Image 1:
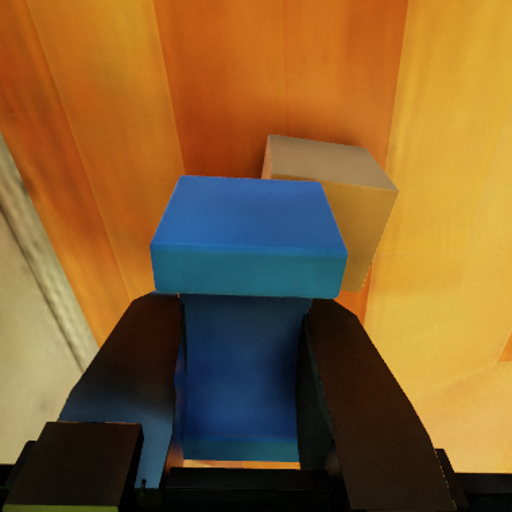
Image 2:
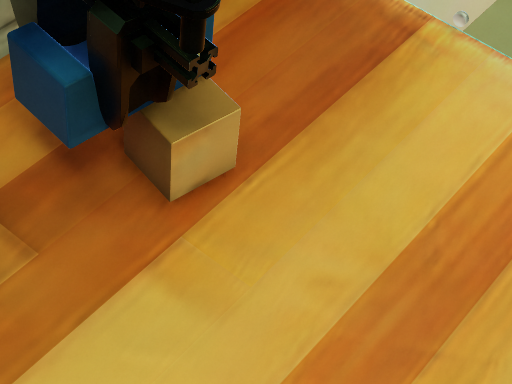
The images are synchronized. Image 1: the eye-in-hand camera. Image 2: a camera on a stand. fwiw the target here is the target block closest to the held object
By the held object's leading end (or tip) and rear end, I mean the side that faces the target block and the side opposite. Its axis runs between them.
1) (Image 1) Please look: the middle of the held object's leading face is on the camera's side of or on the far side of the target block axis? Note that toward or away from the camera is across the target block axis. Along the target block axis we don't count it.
far side
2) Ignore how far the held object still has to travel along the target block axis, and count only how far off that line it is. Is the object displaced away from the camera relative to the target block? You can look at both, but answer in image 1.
Yes
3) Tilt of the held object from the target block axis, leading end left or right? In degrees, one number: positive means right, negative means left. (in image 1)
-1
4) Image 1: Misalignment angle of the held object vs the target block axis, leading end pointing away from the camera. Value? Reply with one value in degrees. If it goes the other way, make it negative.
1
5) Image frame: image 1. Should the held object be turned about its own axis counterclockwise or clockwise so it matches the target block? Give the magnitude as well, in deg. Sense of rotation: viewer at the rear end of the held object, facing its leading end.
clockwise, 5°
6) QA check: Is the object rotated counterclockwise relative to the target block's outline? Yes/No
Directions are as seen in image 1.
Yes
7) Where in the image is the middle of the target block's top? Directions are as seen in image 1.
(320, 239)
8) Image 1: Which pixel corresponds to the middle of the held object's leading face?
(245, 290)
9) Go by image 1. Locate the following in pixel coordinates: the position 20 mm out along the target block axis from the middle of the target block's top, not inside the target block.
(335, 292)
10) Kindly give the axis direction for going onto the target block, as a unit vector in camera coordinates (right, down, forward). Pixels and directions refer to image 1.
[0.00, -0.58, 0.82]
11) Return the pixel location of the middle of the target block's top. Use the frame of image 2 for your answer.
(181, 99)
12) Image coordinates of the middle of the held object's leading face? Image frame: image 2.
(115, 84)
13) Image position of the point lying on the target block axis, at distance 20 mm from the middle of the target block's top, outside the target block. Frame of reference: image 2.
(183, 55)
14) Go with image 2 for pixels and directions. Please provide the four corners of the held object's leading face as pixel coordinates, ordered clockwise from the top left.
(13, 98), (155, 26), (211, 71), (69, 151)
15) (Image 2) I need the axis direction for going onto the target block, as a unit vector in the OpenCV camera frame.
[-0.08, 0.64, 0.76]
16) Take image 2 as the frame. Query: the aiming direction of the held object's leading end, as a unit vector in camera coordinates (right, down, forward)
[-0.10, 0.65, 0.76]
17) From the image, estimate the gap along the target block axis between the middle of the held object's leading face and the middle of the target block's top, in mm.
2.8 mm
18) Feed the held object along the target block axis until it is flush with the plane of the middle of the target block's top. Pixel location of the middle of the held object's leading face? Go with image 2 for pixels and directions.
(115, 90)
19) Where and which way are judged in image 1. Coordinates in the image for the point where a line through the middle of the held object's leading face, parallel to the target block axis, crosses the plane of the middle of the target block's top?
(246, 284)
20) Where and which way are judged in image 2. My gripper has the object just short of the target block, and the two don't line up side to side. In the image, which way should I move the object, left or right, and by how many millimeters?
Right, 22.1 mm
